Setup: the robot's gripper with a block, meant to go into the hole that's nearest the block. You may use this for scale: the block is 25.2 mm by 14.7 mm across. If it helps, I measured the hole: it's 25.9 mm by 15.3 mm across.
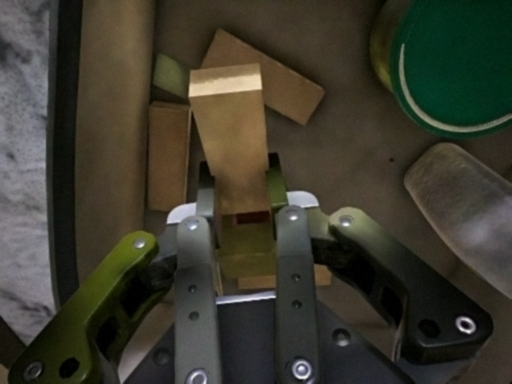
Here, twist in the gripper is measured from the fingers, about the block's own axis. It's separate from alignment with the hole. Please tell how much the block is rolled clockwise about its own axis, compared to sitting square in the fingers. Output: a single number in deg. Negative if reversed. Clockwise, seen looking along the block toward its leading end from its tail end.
1

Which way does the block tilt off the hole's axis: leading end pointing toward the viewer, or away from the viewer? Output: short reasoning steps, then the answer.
If it were straight, the block would be seen about 28° from end-on
It's seen about 35° from end-on
Its tail end leans 35 - 28 = 7° away from the viewer, so its leading end points toward the viewer
So: Toward

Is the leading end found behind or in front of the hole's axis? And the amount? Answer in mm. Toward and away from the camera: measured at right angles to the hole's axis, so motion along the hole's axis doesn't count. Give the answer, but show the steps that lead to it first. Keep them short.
Leading end at x=246, y=200, hole at x=255, y=210
Gap along the axis ≈ 24.4 mm
Pushed straight in, it lands at x=249, y=220
Its miss has a component of 9.3 px toward the viewer
Scale that way ≈ 1.59 px/mm
Offset = 9.3 / 1.59 = 5.8 mm
So: 5.8 mm in front

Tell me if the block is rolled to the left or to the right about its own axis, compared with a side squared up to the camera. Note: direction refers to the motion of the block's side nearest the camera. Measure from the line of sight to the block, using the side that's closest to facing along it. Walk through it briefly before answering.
Across its leading end, its midline runs from x=222, y=203 to x=271, y=198
Square to the camera, that would run from x=222, y=205 to x=271, y=196
So it's rolled about 6° to the left
So: Left

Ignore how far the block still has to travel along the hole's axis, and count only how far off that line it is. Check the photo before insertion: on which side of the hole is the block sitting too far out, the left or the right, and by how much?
The left, 4.1 mm

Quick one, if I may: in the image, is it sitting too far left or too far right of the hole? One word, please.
left

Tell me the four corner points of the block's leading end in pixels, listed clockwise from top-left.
x=222, y=191, x=270, y=186, x=272, y=210, x=222, y=215

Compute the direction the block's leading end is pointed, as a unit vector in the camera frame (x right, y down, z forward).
[0.08, 0.58, 0.81]

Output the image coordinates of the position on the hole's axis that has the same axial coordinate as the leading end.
x=253, y=190
